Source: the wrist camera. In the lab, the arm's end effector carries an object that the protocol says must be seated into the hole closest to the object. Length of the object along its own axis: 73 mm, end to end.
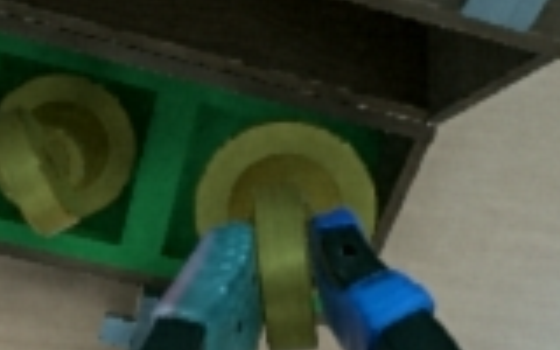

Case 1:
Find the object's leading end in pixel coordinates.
(285, 206)

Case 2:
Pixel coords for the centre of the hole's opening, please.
(256, 197)

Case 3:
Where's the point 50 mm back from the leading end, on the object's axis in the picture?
(285, 255)

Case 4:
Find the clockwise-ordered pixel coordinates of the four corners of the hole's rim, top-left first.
(198, 100), (352, 139), (312, 290), (159, 255)

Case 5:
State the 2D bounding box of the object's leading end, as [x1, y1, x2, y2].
[197, 118, 373, 292]

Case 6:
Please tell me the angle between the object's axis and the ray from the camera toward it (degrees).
10°

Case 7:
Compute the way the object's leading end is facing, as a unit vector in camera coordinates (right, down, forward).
[-0.02, -0.12, 0.99]

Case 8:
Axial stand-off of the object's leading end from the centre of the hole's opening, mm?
Unclear from nearly end-on: roughly 23 to 50 mm. A look from the side would settle it.

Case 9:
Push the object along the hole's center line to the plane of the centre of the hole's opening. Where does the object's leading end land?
(265, 180)

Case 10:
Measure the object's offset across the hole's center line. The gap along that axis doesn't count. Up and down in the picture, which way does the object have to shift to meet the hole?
Down

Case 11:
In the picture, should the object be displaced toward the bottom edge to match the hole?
Yes

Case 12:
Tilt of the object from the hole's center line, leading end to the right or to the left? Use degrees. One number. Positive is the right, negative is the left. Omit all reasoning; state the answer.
7

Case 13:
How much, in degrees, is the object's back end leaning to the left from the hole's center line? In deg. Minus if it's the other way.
7

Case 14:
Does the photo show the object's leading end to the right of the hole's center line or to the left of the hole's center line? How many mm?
right, 2.5 mm

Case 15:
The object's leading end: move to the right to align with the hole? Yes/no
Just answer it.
no
